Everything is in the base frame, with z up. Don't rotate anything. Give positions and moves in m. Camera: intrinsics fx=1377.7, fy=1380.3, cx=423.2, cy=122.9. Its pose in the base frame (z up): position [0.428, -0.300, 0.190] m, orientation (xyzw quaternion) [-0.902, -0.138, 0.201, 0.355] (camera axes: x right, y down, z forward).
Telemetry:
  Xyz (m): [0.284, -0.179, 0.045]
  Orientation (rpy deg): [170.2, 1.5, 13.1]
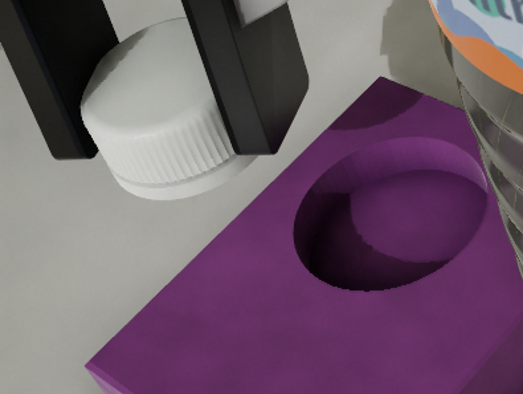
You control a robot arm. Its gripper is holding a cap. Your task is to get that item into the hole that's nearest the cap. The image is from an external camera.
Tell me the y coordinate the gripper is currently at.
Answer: -0.179

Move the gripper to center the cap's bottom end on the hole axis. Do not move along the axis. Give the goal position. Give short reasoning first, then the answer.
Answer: Now at [0.284, -0.179, 0.045]
Move by [0.026, 0.009, 0.000]
x: 0.284 + 0.026 = 0.310
y: -0.179 + 0.009 = -0.170
z: 0.045 + 0.000 = 0.045
=> [0.310, -0.170, 0.045]
